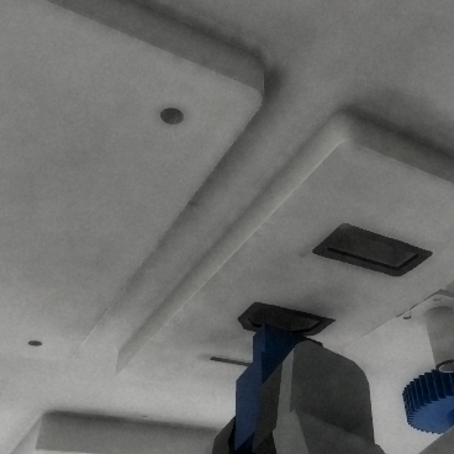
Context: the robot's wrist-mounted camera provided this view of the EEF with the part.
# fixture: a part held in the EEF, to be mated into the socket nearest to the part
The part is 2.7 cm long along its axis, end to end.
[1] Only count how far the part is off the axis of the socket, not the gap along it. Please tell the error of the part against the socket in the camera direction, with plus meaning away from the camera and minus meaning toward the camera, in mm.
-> +3 mm
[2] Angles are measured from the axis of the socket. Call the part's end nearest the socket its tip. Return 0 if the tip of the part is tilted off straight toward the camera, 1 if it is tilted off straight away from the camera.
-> 1
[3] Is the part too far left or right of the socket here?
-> right
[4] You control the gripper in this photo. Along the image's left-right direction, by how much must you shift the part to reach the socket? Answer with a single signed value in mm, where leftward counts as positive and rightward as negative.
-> +1 mm
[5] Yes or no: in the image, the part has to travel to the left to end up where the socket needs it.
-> Yes
